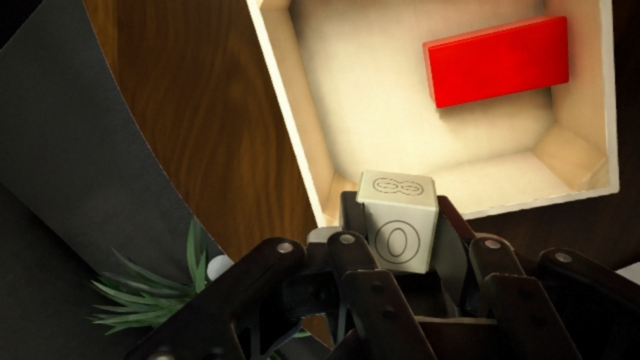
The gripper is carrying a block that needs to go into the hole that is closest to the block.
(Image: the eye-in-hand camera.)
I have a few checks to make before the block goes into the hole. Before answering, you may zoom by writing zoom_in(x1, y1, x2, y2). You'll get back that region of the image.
zoom_in(280, 120, 520, 360)
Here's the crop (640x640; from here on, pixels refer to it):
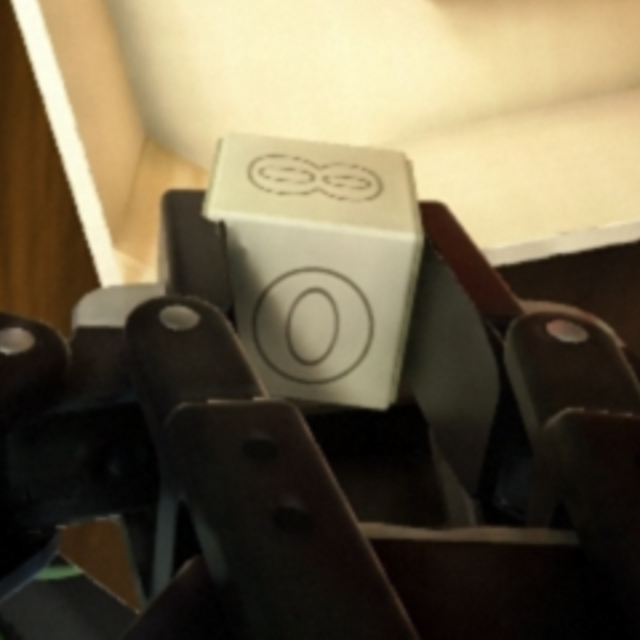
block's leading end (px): (292, 345)

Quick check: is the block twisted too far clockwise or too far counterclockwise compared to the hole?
clockwise

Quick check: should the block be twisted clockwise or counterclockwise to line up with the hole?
counterclockwise
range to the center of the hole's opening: 19.6 cm
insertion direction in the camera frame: [0.20, 0.92, 0.35]

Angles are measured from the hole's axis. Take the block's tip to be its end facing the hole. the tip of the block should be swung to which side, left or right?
right

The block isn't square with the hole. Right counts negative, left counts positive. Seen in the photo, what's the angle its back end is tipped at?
-15°
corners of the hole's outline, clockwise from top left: (231, 422), (424, 402), (454, 525), (228, 543)

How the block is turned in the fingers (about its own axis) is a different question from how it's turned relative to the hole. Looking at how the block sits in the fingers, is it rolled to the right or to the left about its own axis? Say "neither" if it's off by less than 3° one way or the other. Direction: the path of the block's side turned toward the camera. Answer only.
left
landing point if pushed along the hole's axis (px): (313, 468)
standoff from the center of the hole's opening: 24 mm
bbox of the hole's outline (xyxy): [228, 402, 454, 543]
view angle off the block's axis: 56°

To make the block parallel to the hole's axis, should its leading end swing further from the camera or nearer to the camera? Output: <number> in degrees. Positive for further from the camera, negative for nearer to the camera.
-4

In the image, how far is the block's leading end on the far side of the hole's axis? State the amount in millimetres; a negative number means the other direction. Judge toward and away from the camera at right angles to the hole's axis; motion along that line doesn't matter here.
+1
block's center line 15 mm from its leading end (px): (304, 264)
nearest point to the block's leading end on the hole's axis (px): (312, 344)

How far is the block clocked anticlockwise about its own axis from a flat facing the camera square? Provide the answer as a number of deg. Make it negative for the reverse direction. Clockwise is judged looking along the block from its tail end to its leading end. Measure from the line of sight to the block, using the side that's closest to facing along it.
+4

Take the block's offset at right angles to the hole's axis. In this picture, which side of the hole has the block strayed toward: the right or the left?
It has strayed toward the left.

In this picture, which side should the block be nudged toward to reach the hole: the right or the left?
It should be nudged toward the right.
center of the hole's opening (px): (332, 468)
